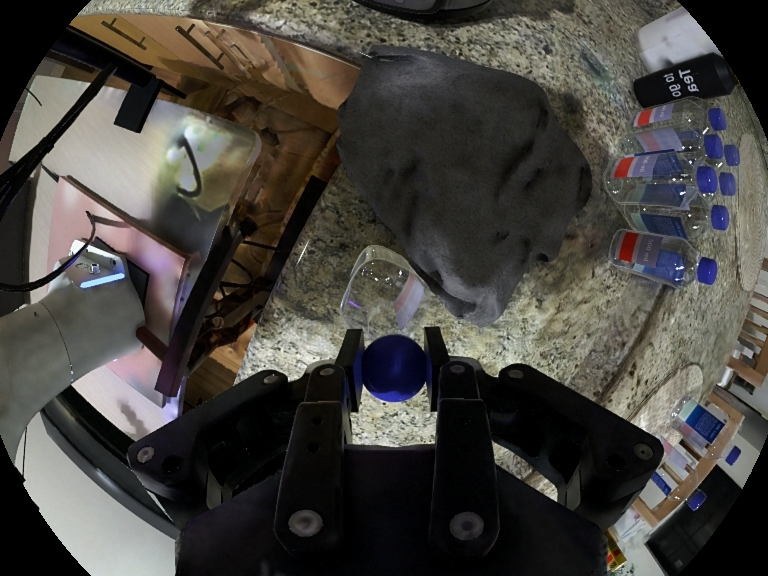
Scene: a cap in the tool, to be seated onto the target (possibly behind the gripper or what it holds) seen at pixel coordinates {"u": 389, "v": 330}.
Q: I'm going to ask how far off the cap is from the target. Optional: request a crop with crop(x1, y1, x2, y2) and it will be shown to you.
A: crop(300, 250, 450, 400)
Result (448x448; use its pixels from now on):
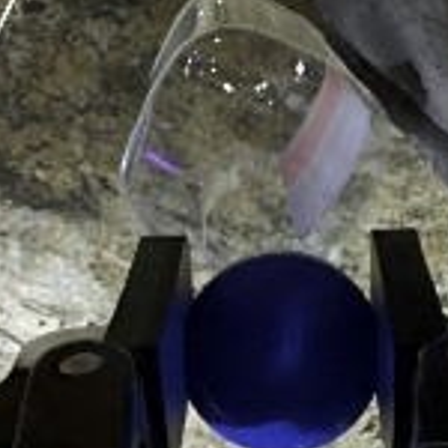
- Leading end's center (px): (280, 342)
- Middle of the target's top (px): (267, 239)
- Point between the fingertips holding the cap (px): (280, 286)
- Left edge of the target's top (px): (202, 249)
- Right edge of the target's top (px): (331, 229)
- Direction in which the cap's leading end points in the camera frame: [0.03, 0.14, 0.99]
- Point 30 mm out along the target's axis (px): (278, 309)
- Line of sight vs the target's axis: 23 degrees
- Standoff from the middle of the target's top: 29.9 mm
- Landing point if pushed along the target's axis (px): (269, 268)
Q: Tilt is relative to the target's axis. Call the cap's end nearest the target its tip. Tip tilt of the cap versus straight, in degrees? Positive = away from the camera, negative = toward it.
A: +23°
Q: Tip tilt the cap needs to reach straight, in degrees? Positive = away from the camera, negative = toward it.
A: -23°
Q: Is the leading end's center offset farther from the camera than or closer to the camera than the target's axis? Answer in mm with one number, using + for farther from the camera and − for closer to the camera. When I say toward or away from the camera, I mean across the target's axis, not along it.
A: 6.2
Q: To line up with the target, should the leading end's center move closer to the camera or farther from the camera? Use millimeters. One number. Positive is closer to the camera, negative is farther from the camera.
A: 6.2
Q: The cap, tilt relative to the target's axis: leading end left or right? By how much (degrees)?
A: Right, 1 degree
